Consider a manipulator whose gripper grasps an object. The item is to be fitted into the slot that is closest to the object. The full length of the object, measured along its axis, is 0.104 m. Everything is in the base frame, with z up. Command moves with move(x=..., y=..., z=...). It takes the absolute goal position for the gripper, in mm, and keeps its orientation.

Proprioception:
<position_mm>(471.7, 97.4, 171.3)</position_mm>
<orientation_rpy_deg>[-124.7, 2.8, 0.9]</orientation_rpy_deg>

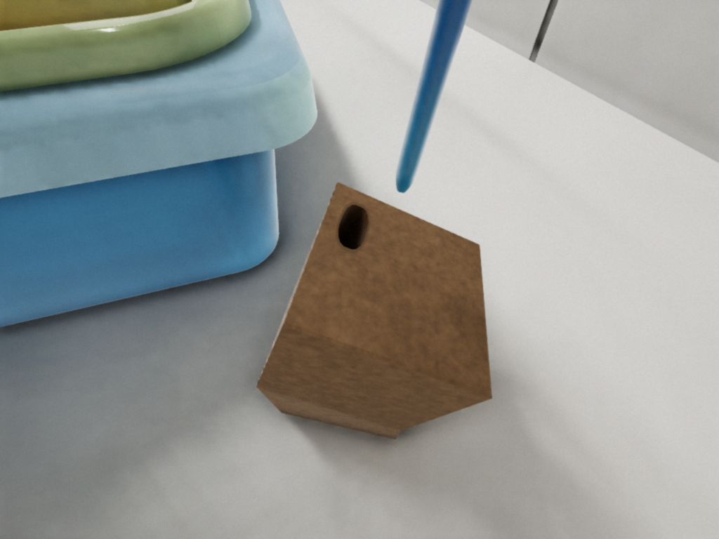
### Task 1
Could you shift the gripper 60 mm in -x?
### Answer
move(x=411.7, y=97.4, z=171.3)
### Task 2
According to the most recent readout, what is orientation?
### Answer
[-124.7, 2.8, 0.9]
